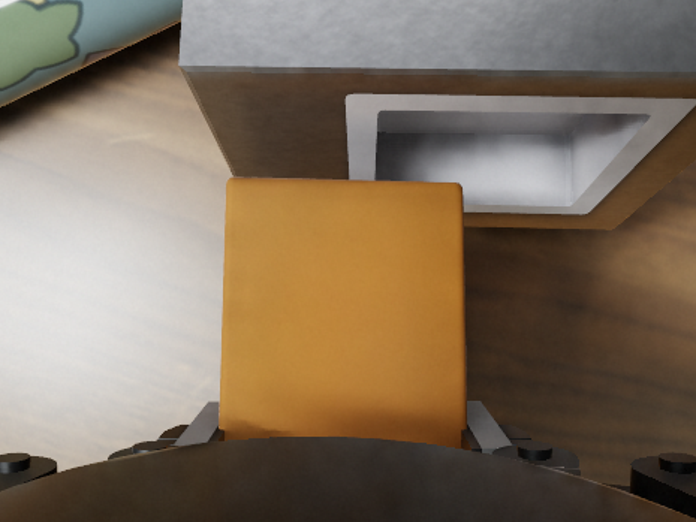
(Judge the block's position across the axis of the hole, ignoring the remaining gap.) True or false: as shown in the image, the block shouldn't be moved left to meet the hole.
True
